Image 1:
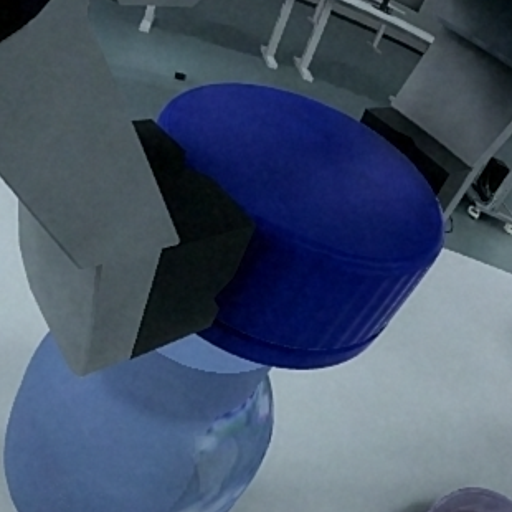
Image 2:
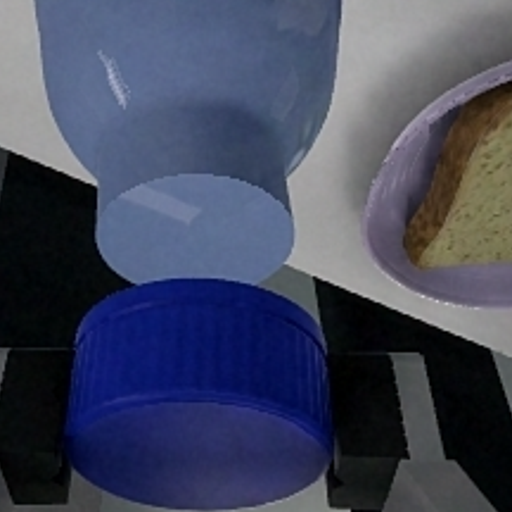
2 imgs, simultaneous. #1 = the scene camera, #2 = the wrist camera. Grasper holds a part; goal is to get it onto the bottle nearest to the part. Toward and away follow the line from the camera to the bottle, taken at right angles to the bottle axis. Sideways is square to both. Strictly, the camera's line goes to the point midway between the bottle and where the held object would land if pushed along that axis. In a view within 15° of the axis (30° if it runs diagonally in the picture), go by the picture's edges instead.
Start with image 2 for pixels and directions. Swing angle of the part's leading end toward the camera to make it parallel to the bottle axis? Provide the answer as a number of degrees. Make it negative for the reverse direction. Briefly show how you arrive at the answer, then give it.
If it were straight, the part would be seen about 61° from end-on
It's seen about 60° from end-on
Its back end leans 61 - 60 = 1° toward the camera, so its leading end points away from the camera
=> 1

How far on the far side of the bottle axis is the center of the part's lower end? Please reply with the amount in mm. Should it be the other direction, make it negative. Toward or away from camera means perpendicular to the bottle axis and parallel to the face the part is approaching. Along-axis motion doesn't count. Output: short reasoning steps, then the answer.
Image 2: leading end at (200, 348), bottle at (195, 240)
Image 1: leading end at (266, 252), bottle at (206, 291)
Let g be the gap along the axis, d the offset away from image 2's camera, and s the offset to the right in image 2
s ≈ 0.2 mm
In image 2 it looks 17.0 mm out along the axis: 0.8 g + 0.6 d = 17.0
In image 1 it looks 9.0 mm out along the axis: 0.72 g - 0.41 d + 0.56 s = 9.0
Solving: g = 16.2 mm, d = 6.7 mm
=> 6.7

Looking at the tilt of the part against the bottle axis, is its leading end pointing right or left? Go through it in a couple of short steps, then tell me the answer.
Leading end at (200, 348)
10 mm back along its center line: (198, 408)
If it were straight, that would be at (202, 408)
The difference has a component of 4.0 px left
At about 6.51 px/mm, that's 4.0 / 6.51 = 0.6 mm
Its back end leans asin(0.6 / 10) = 3° that way, so its leading end points right
=> right
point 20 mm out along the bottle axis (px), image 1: (247, 203)
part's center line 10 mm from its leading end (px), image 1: (291, 199)
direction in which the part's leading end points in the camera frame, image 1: [-0.17, 0.68, 0.71]
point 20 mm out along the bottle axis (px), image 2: (199, 348)
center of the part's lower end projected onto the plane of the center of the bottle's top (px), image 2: (197, 264)
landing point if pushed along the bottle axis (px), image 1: (228, 319)

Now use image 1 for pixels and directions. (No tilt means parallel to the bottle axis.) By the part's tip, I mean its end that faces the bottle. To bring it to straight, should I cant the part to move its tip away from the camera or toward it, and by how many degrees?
Tip toward the camera, 3°

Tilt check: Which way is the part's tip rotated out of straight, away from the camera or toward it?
The tip is rotated 3° away from the camera.
